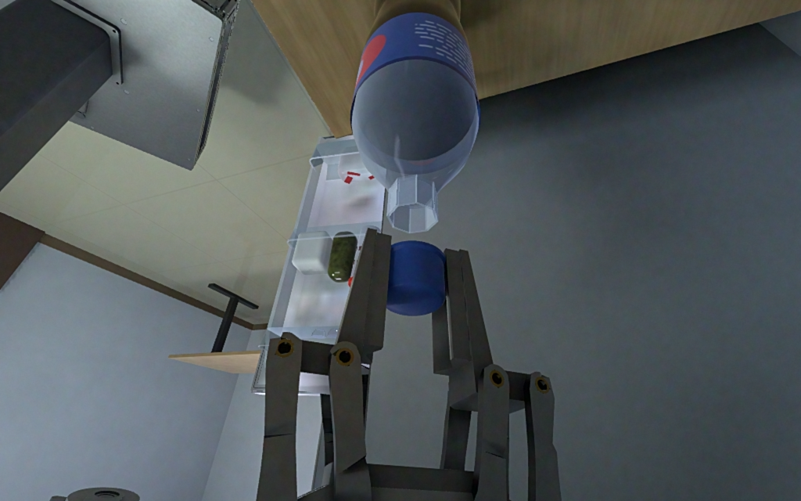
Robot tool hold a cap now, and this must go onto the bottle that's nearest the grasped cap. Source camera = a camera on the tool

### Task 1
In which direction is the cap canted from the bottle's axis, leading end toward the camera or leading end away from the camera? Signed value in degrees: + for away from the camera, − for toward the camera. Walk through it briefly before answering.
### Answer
If it were straight, the cap would be seen about 61° from end-on
It's seen about 53° from end-on
Its rear end leans 61 - 53 = 8° toward the camera, so its leading end points away from the camera
So: 8
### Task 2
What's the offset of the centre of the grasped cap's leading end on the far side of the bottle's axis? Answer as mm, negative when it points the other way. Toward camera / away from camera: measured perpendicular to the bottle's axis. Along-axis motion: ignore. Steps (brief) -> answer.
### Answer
Leading end at [412, 262], bottle at [412, 218]
Gap along the axis ≈ 24.6 mm
Pushed straight on, it lands at [413, 223]
Its miss has a component of 4.4 px away from the camera
Scale that way ≈ 1.11 px/mm
Offset = 4.4 / 1.11 = 4.0 mm
So: 4.0
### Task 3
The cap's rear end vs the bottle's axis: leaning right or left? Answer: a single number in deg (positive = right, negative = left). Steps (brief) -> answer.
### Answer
Leading end at [412, 262]
20 mm back along its center line: [411, 296]
If it were straight, that would be at [411, 299]
The difference has a component of 0.1 px right
At about 2.13 px/mm, that's 0.1 / 2.13 = 0.0 mm
Its rear end leans asin(0.0 / 20) = 0° that way
So: 0
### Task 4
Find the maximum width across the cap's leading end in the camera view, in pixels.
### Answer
67 px
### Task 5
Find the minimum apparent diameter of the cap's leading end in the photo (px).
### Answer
40 px
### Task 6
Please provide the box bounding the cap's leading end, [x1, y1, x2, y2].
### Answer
[379, 240, 446, 280]
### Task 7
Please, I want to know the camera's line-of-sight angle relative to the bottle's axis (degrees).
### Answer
53 deg
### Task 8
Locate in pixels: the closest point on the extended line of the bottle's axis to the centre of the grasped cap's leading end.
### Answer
[411, 258]
